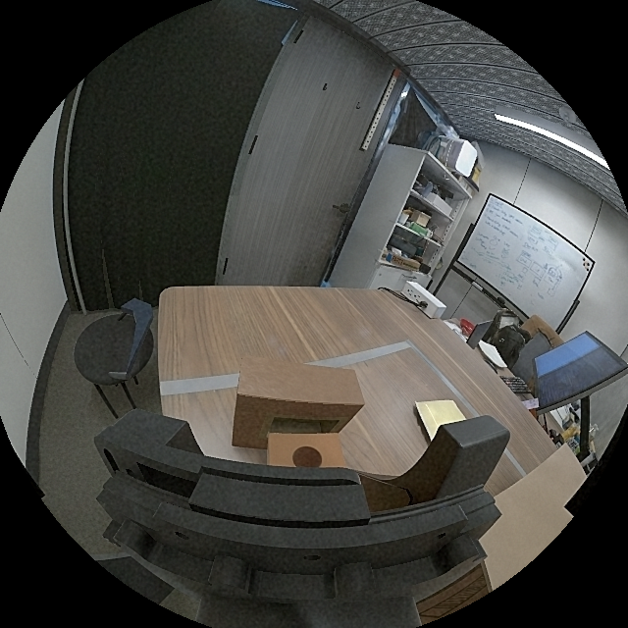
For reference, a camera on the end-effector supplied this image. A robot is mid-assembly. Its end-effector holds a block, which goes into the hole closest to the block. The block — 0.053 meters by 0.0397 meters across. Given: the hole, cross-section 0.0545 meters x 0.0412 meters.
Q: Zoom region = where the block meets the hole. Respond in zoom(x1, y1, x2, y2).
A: zoom(210, 380, 350, 520)
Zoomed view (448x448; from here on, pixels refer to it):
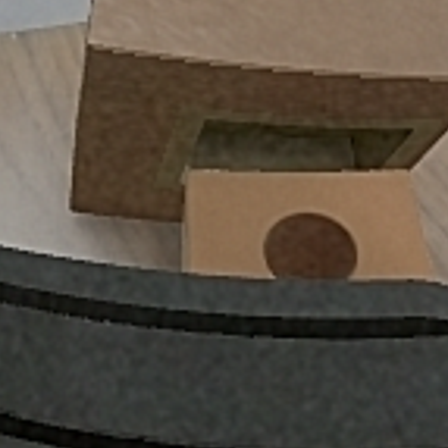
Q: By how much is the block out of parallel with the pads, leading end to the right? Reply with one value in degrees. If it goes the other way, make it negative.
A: -6.7
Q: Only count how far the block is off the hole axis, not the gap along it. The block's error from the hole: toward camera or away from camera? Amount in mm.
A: Toward camera, 3.8 mm.
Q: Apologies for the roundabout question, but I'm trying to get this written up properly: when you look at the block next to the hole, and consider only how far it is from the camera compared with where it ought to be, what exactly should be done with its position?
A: Move it farther from the camera
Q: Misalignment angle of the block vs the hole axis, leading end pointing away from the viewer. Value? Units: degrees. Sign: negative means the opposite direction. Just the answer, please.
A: 5.8
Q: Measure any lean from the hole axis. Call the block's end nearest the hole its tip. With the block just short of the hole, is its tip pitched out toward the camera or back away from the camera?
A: Back away from the camera
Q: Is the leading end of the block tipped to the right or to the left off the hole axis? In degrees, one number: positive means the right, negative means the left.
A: 0.2
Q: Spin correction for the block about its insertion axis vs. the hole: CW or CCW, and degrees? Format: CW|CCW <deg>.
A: CW 7.5
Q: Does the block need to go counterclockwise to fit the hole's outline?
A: No
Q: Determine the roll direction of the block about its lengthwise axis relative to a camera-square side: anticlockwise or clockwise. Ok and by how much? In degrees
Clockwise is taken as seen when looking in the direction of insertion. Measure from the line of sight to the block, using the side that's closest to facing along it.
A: clockwise, 10.4°
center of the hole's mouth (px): [291, 160]
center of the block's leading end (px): [289, 208]
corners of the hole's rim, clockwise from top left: [205, 118], [414, 129], [359, 190], [178, 183]
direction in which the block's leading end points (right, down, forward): [-0.12, -0.50, 0.86]
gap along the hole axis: 15.4 mm
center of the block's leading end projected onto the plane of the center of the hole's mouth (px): [284, 155]
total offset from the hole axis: 4.2 mm
